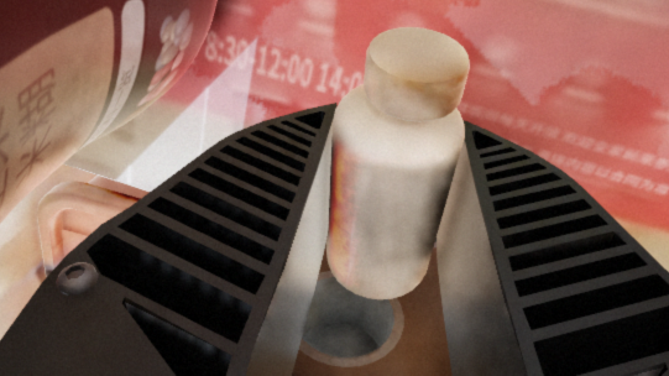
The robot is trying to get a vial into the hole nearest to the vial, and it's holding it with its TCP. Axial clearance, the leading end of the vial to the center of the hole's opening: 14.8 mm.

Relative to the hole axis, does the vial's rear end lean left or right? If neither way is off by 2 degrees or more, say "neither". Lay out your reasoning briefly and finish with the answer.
Leading end at [376, 258]
30 mm back along its center line: [395, 151]
If it were straight, that would be at [398, 131]
The difference has a component of 1.0 px left
At about 5.94 px/mm, that's 1.0 / 5.94 = 0.2 mm
Its rear end leans asin(0.2 / 30) = 0° that way
=> neither
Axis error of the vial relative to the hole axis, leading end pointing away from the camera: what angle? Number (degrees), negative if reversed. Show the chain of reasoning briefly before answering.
Leading end at [376, 258]
30 mm back along its center line: [395, 151]
If it were straight, that would be at [398, 131]
The difference has a component of 17.2 px closer to the camera
At about 2.99 px/mm, that's 17.2 / 2.99 = 5.8 mm
Its rear end leans asin(5.8 / 30) = 11° that way, so its leading end points farther from the camera
=> 11
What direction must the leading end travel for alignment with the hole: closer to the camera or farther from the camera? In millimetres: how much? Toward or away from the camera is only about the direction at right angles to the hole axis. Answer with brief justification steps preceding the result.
Leading end at [376, 258], hole at [344, 313]
Gap along the axis ≈ 14.8 mm
Pushed straight in, it lands at [368, 308]
Its miss has a component of 9.4 px farther from the camera
Scale that way ≈ 3.62 px/mm
Offset = 9.4 / 3.62 = 2.6 mm
=> 2.6 mm closer
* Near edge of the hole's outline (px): [336, 357]
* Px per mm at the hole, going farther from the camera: 3.7
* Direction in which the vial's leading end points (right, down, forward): [-0.07, 0.73, 0.68]
